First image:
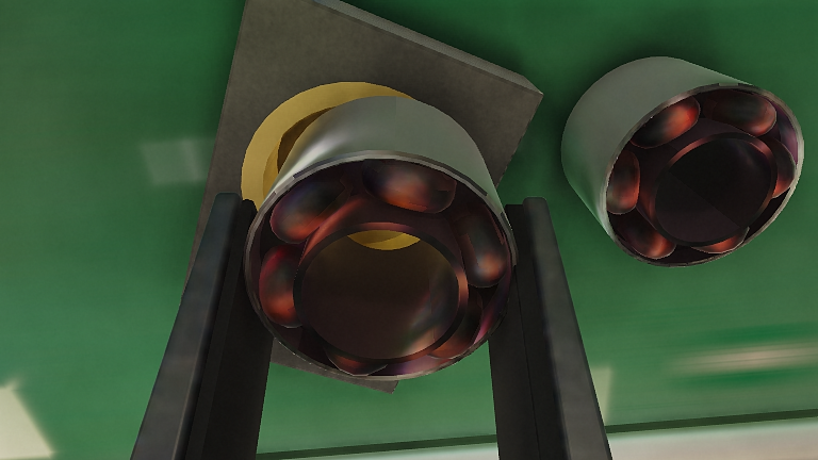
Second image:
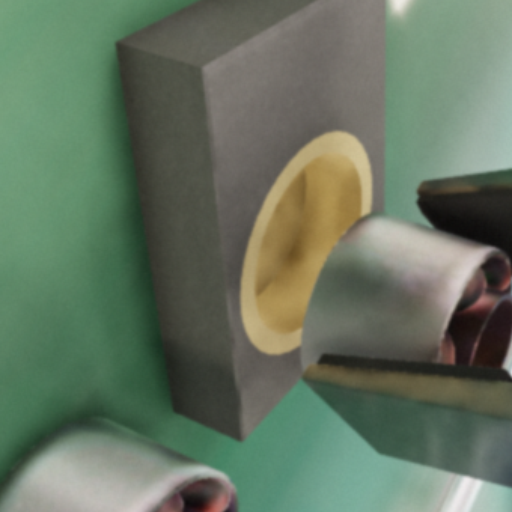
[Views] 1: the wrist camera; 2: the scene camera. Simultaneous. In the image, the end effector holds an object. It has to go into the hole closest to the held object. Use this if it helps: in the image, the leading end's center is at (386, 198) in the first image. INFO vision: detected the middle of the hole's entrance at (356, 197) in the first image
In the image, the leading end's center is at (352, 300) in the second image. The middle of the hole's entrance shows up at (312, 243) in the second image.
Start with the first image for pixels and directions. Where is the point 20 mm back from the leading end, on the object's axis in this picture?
(383, 244)
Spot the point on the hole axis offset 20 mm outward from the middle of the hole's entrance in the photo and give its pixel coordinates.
(350, 236)
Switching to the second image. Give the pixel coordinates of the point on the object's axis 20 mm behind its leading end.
(426, 327)
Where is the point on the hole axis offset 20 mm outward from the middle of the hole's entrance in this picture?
(383, 268)
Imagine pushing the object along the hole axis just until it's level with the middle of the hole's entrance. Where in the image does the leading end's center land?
(302, 282)
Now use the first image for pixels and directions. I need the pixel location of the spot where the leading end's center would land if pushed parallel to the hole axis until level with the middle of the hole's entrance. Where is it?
(387, 173)
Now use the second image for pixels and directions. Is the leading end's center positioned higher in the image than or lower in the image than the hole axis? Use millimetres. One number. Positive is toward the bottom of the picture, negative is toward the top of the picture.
+10
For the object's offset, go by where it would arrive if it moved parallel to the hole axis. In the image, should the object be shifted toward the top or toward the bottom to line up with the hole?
Toward the top
